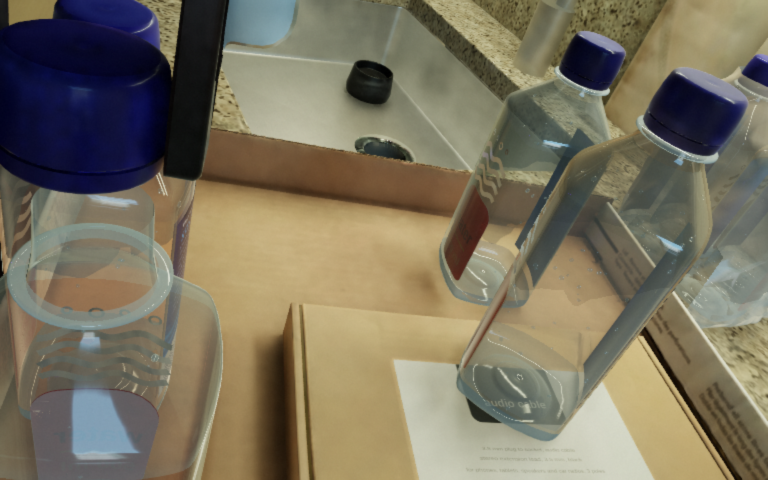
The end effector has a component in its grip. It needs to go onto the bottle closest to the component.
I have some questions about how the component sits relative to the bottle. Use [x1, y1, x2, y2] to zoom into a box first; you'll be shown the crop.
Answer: [0, 0, 310, 310]
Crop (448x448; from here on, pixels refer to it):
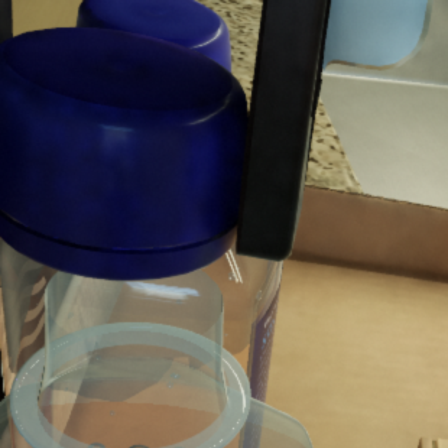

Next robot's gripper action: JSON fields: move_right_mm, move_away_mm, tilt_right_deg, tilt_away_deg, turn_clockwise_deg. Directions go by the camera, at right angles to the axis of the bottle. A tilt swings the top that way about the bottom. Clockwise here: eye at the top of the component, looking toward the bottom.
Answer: {"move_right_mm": 2.2, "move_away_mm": -3.7, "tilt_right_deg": -1, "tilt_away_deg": -4, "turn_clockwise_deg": 0}
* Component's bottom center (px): (120, 223)
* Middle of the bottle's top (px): (137, 296)
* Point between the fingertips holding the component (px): (121, 210)
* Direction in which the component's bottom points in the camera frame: [-0.28, 0.80, 0.53]
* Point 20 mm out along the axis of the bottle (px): (138, 172)
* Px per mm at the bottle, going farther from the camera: 4.3
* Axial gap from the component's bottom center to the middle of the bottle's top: 9.7 mm
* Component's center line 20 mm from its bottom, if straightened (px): (120, 87)
